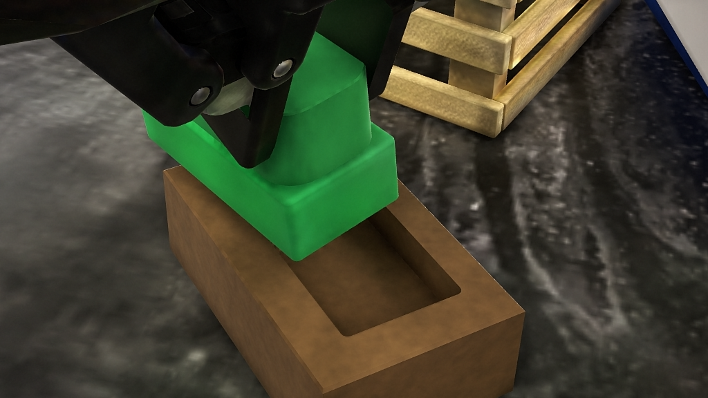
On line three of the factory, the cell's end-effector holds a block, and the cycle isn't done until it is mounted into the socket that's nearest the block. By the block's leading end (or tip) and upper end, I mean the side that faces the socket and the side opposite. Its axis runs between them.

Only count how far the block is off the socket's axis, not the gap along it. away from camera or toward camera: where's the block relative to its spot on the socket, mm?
away from camera, 8.4 mm
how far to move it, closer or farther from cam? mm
closer, 8.4 mm
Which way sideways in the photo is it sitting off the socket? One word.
left
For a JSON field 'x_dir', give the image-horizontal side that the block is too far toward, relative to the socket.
left
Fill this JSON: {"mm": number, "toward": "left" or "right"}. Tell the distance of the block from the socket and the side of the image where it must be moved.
{"mm": 17.3, "toward": "right"}
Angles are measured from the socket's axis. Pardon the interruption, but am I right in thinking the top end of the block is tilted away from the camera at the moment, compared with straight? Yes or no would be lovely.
No
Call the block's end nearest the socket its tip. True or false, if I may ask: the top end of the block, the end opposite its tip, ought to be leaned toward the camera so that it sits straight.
False
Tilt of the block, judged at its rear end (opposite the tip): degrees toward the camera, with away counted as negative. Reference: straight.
4°
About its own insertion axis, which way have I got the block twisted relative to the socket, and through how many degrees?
Counterclockwise, through 10 degrees.
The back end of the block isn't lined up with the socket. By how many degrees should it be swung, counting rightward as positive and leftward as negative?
+6°
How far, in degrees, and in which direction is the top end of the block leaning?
6° to the left
